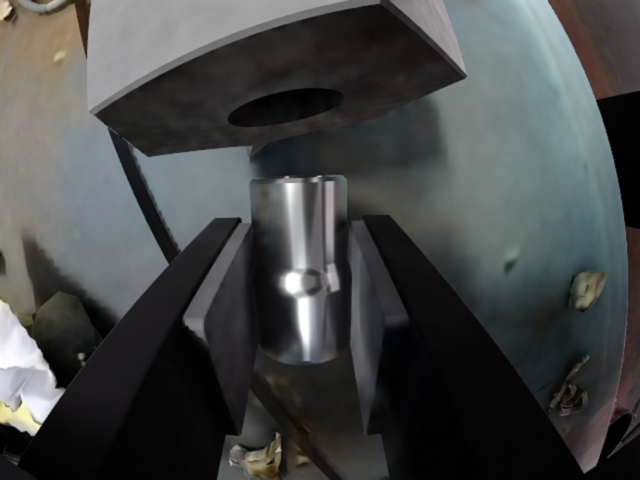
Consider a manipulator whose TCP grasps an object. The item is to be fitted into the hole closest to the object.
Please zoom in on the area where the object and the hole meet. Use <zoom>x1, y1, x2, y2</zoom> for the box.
<zoom>100, 0, 480, 380</zoom>
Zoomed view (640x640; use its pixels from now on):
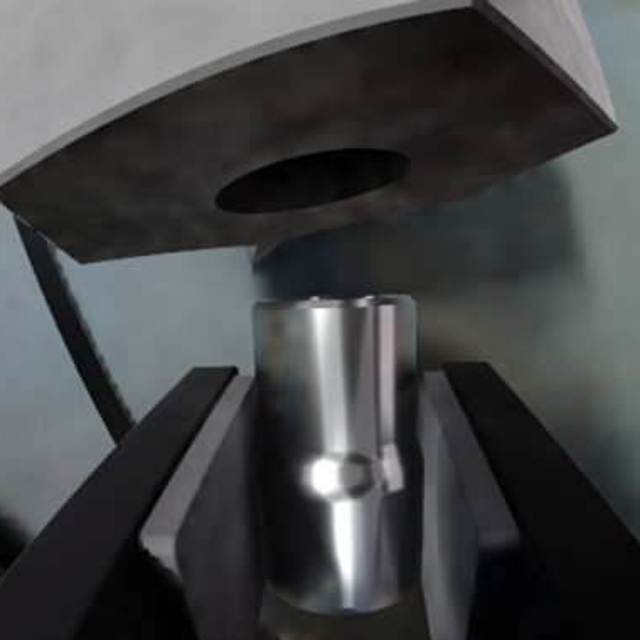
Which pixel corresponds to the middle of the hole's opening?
(313, 184)
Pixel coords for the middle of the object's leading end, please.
(332, 297)
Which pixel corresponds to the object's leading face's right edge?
(414, 295)
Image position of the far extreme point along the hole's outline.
(317, 206)
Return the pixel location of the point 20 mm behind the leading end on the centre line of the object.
(339, 454)
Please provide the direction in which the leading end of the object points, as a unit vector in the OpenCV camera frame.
[-0.02, -0.97, -0.24]
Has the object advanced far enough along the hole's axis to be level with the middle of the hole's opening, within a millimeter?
No
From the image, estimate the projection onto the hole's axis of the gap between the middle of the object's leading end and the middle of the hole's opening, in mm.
14
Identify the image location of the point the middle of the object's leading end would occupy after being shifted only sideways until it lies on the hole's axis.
(335, 296)
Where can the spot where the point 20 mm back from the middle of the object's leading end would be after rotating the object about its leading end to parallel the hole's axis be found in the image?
(365, 454)
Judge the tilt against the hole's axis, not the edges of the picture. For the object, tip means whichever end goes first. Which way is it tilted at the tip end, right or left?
right
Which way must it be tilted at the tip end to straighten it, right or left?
left
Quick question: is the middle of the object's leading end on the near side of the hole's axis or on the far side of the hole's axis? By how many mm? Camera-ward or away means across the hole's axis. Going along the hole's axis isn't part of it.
1 mm to the far side
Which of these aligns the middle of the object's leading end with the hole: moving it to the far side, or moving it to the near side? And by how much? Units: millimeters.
1 mm to the near side
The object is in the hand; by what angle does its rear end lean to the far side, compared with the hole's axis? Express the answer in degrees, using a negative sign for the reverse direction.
4.1
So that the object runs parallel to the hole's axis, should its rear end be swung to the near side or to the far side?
Near side
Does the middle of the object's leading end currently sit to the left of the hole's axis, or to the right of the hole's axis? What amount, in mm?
0 mm
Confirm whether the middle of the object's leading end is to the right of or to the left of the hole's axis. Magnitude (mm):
0 mm
